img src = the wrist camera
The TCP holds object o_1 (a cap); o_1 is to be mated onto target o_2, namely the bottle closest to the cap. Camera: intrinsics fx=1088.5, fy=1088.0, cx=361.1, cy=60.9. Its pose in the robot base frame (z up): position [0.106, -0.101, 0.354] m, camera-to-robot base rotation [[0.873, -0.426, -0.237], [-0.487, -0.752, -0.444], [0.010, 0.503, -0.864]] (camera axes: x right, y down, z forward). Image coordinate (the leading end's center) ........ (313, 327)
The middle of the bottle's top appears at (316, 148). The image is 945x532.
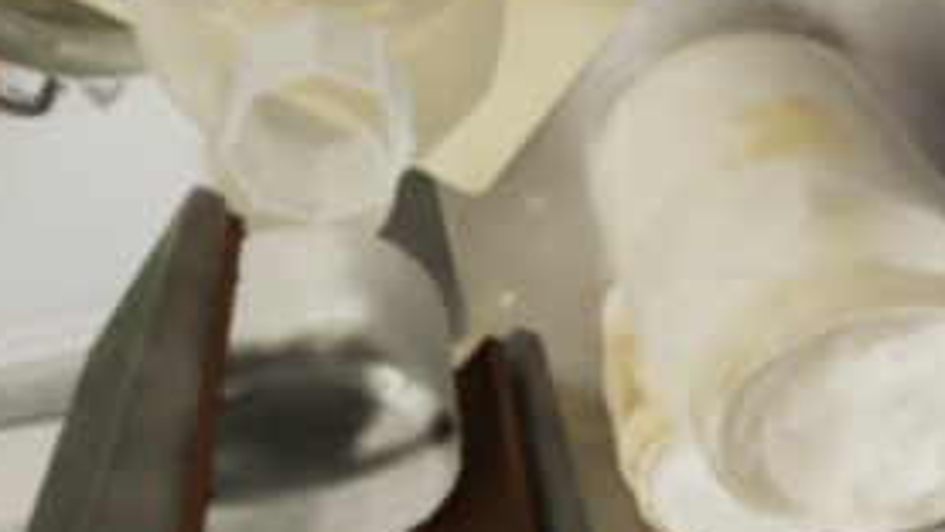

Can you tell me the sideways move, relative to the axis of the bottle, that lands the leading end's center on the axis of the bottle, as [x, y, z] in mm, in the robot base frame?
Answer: [4.4, 7.9, 0.0]
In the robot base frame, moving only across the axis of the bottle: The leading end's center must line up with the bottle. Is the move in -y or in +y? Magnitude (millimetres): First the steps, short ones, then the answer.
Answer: Move right ≈ -0.5 mm, along [0.85, -0.53, 0.00]
Move away from the camera ≈ -9.0 mm, along [-0.53, -0.85, 0.00]
y: -0.5 × -0.53 + -9.0 × -0.85 = 7.9 mm
=> +y, 7.9 mm
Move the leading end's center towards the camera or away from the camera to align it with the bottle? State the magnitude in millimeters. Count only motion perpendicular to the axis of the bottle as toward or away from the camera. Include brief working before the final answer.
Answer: Leading end at (313, 327), bottle at (316, 148)
Gap along the axis ≈ 22.2 mm
Pushed straight on, it lands at (318, 205)
Its miss has a component of 56.9 px away from the camera
Scale that way ≈ 6.32 px/mm
Offset = 56.9 / 6.32 = 9.0 mm
=> towards, 9.0 mm
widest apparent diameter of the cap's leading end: 266 px
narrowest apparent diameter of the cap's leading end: 194 px
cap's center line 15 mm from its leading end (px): (310, 435)
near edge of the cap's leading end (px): (318, 223)
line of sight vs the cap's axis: 45°
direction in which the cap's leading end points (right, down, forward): [-0.01, -0.51, 0.86]
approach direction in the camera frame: [-0.01, -0.50, 0.86]
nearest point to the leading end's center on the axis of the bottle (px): (311, 266)
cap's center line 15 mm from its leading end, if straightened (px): (309, 434)
